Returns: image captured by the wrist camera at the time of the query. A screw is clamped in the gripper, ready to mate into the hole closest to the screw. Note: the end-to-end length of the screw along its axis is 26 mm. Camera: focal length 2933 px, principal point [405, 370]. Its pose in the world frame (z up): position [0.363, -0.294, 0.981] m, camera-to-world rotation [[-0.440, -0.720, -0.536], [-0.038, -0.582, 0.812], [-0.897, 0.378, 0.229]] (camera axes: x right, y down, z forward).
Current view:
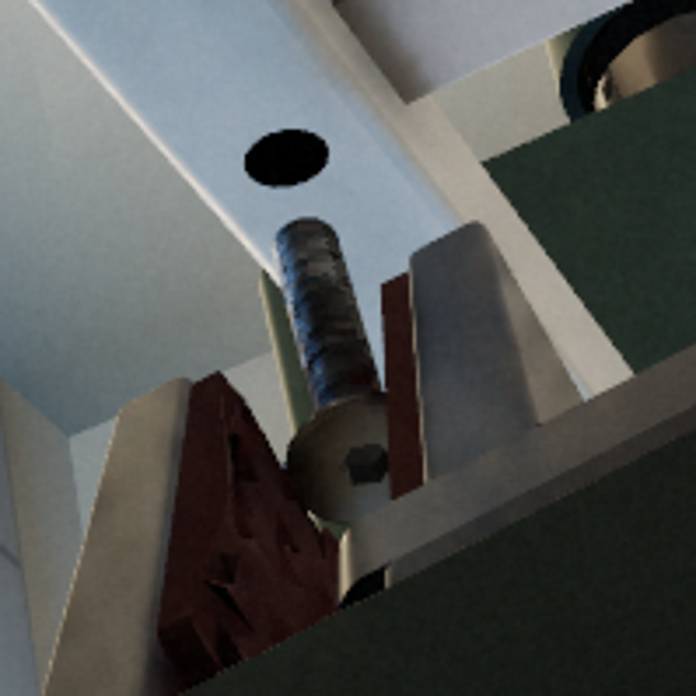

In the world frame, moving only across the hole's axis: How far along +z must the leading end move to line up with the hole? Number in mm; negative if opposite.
1.2
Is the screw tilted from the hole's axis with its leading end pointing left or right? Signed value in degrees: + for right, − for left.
-2
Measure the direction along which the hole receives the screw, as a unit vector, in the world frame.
[0.32, 0.95, 0.00]
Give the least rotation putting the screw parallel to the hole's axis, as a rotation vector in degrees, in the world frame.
[-7, 2, -14]
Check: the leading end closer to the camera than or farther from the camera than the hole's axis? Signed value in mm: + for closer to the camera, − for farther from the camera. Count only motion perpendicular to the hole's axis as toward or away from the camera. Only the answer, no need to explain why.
3.9
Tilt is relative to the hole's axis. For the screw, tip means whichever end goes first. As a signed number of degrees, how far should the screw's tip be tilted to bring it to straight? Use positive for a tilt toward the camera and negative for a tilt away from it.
+15°
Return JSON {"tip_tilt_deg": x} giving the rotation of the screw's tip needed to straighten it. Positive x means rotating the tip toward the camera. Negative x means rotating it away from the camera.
{"tip_tilt_deg": 15}
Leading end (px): [303, 241]
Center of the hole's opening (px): [286, 158]
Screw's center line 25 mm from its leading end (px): [364, 457]
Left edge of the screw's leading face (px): [270, 248]
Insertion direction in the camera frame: [-0.18, -0.78, 0.60]
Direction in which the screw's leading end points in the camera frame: [-0.18, -0.59, 0.79]
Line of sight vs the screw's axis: 35°
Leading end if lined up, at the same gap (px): [310, 275]
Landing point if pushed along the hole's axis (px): [279, 123]
